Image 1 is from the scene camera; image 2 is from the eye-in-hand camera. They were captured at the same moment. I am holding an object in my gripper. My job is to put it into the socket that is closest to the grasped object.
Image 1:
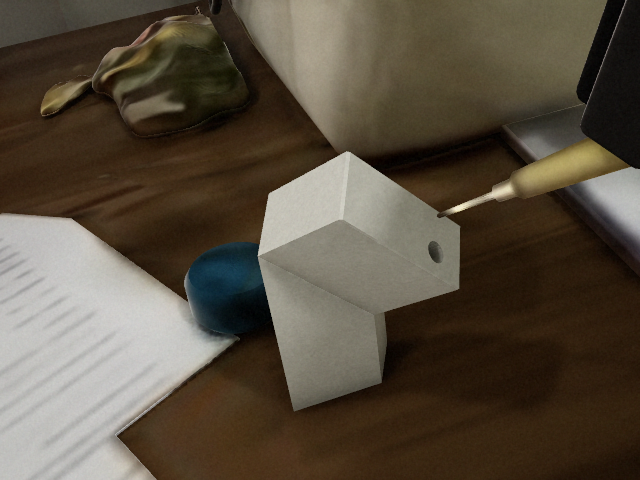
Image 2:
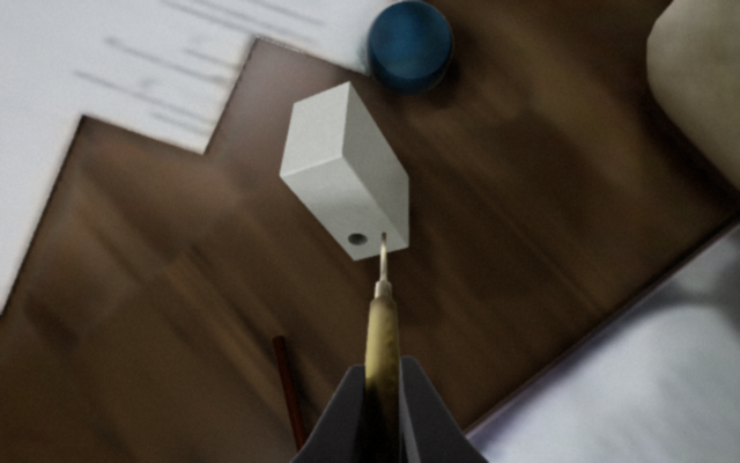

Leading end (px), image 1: (436, 216)
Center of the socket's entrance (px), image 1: (435, 252)
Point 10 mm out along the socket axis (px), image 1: (470, 239)
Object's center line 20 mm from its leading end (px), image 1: (510, 188)
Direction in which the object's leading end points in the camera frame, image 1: [-0.70, 0.29, 0.65]
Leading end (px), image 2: (384, 231)
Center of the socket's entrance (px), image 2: (357, 239)
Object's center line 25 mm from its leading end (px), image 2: (383, 314)
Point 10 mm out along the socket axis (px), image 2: (355, 269)
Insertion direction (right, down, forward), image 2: [0.04, -0.79, 0.61]
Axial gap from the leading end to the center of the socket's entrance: 1 mm
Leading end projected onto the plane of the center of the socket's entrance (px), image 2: (384, 229)
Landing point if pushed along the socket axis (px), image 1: (433, 217)

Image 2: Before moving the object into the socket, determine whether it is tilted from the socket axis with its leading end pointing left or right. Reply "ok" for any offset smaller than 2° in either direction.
ok

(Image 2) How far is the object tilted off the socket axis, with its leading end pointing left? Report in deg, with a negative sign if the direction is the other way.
1

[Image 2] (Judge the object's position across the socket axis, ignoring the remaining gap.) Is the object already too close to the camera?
Yes

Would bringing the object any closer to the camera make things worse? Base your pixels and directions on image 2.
Yes

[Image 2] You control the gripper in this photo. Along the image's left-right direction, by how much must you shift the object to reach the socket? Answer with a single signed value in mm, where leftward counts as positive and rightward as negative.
+7 mm

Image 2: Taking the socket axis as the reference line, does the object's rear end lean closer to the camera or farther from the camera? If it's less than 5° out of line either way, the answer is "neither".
neither

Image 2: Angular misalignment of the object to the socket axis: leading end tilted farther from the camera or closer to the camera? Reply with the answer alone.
Closer

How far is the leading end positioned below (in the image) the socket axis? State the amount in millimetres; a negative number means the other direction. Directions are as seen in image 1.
-8
